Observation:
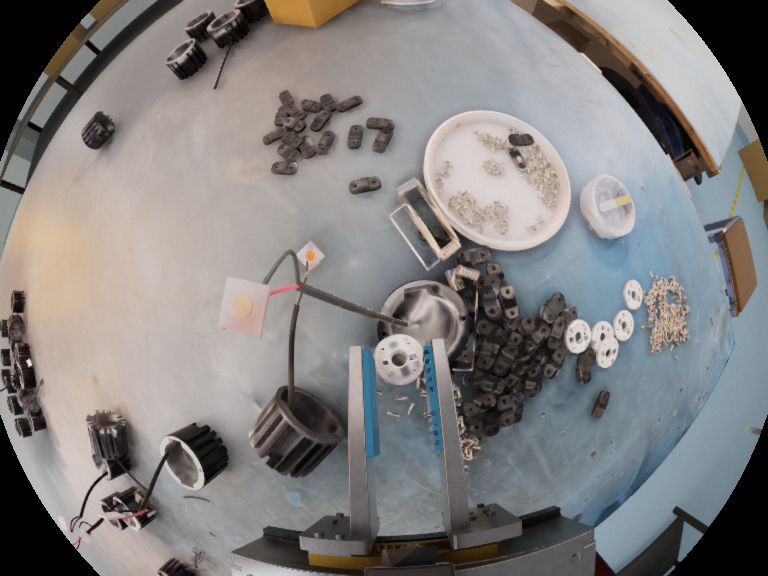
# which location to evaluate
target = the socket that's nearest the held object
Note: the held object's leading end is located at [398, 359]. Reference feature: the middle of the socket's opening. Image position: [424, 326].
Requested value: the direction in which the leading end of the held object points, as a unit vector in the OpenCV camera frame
[0.05, -0.02, 1.00]
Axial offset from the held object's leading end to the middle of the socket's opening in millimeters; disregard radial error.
Can't tell exactly from nearly end-on: about 7 to 23 mm. A side view would settle it.
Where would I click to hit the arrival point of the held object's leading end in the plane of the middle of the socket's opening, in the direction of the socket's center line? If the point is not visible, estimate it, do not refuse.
[399, 356]
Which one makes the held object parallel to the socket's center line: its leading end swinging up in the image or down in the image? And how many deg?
Can't tell exactly from this view: somewhere between 33 degrees up and 12 degrees down. A closer look or another angle would help.
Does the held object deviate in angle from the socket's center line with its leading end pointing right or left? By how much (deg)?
Unclear from this view: probably between 7 degrees left and 37 degrees right. A closer look or another angle would help.
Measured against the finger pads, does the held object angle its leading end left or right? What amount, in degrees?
Unclear from this view: somewhere between 30 degrees left and 12 degrees right. A closer look or another angle would help.
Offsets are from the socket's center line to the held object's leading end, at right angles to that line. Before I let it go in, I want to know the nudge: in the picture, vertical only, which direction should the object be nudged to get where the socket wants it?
Up
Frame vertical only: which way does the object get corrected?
Toward the top
